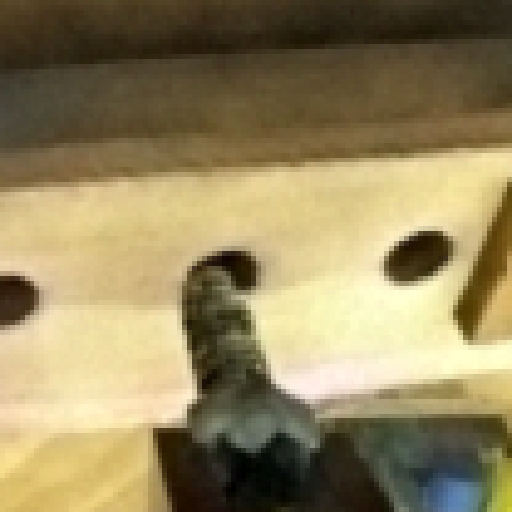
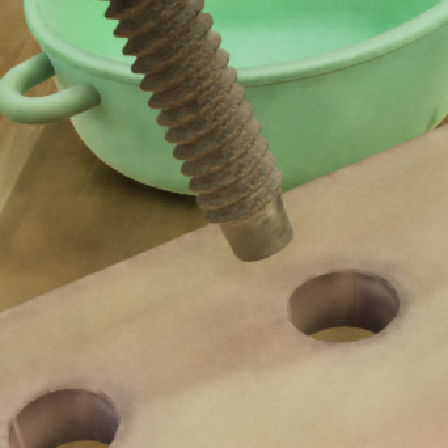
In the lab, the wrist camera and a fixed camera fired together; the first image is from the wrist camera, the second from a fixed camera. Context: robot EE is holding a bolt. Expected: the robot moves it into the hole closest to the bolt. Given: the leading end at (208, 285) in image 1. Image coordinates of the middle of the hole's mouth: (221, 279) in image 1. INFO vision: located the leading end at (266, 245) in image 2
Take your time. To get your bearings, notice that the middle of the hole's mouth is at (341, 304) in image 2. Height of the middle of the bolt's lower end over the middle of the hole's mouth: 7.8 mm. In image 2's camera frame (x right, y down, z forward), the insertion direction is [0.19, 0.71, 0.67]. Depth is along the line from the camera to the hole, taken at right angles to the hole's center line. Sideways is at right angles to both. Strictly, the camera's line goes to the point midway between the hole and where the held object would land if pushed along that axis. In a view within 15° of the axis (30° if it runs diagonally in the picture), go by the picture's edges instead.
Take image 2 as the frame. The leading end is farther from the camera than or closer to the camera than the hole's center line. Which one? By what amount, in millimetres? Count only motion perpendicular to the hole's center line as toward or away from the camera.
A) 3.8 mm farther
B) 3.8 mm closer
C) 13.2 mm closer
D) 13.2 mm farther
A

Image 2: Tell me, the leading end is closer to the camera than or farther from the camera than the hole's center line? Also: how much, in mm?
Farther, 3.8 mm

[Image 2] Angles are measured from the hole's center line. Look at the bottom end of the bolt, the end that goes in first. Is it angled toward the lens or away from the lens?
toward

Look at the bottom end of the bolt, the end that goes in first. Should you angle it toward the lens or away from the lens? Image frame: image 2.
away

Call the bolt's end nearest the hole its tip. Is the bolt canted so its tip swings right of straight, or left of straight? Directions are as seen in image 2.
Right

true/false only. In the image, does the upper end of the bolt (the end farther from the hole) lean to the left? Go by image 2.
true
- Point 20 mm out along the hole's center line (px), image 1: (255, 365)
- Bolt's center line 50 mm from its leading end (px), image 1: (254, 470)
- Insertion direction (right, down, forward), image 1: [-0.16, -0.74, 0.65]
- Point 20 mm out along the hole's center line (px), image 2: (337, 180)
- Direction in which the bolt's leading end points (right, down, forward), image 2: [0.47, 0.77, 0.43]
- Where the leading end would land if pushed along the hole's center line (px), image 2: (270, 290)
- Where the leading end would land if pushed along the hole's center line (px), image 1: (195, 252)

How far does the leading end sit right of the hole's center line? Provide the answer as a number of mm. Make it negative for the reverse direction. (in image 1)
-2.6

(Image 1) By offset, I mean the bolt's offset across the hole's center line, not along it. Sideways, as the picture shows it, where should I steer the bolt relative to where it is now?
Further right

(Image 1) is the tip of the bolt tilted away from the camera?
yes
